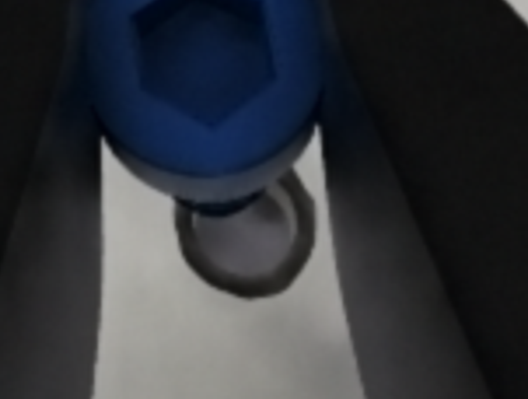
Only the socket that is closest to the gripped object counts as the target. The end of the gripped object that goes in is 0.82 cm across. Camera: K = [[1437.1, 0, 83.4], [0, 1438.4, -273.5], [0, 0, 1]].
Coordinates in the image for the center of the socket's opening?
(244,220)
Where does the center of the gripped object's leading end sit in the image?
(213,154)
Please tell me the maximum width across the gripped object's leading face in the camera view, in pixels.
126
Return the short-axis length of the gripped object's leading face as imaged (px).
120
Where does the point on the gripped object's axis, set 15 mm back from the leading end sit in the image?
(208,103)
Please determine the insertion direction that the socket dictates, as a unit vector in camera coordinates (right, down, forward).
[0.08, 0.45, 0.89]
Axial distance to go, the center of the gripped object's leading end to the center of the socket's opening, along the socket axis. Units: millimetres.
Hard to tell when looking along the axis: roughly 25 to 40 mm. A look from the side would settle it.
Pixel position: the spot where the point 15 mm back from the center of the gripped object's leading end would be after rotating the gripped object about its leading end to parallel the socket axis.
(214,105)
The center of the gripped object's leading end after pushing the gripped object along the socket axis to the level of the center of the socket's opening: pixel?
(212,222)
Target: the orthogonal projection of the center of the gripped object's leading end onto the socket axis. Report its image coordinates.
(254,151)
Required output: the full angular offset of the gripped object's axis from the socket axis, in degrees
1
